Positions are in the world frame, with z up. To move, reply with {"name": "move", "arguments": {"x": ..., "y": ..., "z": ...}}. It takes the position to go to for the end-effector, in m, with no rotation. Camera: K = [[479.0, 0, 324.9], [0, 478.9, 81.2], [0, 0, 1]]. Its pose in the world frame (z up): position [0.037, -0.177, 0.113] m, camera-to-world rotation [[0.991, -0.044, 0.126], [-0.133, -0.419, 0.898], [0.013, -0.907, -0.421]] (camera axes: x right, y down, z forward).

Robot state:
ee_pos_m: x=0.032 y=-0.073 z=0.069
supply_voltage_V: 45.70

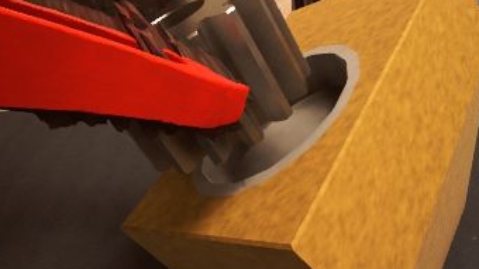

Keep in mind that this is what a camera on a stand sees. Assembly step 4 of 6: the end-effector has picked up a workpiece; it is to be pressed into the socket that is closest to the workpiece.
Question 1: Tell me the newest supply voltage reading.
45.70 V
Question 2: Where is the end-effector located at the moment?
x=0.032 y=-0.073 z=0.069
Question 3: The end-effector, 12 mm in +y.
{"name": "move", "arguments": {"x": 0.032, "y": -0.061, "z": 0.069}}
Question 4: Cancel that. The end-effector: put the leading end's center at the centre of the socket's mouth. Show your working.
Now at x=0.032 y=-0.073 z=0.069
Move by x=0.010 y=0.003 z=-0.003
x: 0.032 + 0.010 = 0.042
y: -0.073 + 0.003 = -0.070
z: 0.069 - 0.003 = 0.066
So: {"name": "move", "arguments": {"x": 0.042, "y": -0.070, "z": 0.066}}
